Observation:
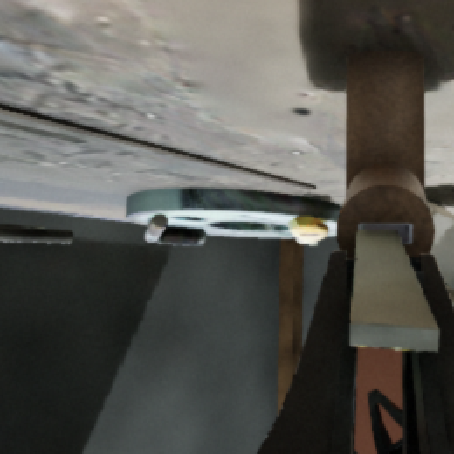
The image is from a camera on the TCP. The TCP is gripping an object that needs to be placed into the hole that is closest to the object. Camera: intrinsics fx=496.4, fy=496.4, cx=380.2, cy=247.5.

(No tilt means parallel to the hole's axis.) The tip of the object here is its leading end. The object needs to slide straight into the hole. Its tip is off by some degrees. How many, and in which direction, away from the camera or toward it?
2.5 degrees, away from the camera.
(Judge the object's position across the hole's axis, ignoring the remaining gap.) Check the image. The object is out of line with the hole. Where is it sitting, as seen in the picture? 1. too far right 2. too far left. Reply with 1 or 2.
2
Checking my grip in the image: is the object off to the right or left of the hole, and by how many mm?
Left, 1.9 mm
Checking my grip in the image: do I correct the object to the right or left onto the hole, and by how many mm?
Right, 1.9 mm
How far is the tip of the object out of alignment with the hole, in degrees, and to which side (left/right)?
3.4 degrees, left
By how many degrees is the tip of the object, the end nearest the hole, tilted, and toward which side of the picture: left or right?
3.4° to the left
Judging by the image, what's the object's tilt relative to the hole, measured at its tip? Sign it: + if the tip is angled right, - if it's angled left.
-3.4°
